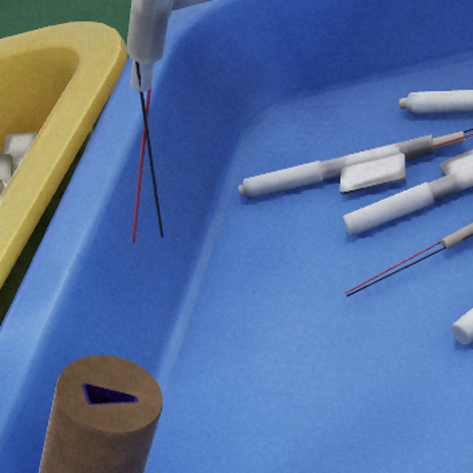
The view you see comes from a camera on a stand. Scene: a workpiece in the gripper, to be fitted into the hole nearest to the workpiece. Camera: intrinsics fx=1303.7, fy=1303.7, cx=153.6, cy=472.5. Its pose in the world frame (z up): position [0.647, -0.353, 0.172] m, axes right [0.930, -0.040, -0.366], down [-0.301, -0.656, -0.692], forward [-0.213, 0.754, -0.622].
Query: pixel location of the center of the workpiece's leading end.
[147, 240]
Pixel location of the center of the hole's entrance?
[110, 392]
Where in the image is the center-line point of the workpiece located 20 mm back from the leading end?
[163, 133]
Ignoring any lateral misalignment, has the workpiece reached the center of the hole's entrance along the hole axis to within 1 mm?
No
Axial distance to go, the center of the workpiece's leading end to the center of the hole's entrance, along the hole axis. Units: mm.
27 mm
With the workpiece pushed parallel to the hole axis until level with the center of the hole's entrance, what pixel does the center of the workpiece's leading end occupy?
[113, 379]
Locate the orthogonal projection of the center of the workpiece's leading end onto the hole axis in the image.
[144, 253]
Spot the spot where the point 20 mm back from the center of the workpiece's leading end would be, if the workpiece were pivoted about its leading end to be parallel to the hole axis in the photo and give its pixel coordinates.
[178, 114]
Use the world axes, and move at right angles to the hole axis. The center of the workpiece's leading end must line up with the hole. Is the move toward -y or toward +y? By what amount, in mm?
-y, 3 mm
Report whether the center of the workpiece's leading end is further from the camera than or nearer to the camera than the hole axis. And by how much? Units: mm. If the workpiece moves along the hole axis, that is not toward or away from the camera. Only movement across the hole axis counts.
Further, 3 mm
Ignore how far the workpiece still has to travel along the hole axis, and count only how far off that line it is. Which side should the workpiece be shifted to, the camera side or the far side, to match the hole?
The camera side, 3 mm.
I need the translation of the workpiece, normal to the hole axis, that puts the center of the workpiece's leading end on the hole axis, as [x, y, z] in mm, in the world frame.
[-0.6, -2.9, -0.1]
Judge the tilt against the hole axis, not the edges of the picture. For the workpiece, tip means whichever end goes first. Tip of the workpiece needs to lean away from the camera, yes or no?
No
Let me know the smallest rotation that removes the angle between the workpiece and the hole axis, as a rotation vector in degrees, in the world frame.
[-9, 5, 7]
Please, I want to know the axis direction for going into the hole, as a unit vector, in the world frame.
[-0.53, 0.14, -0.83]
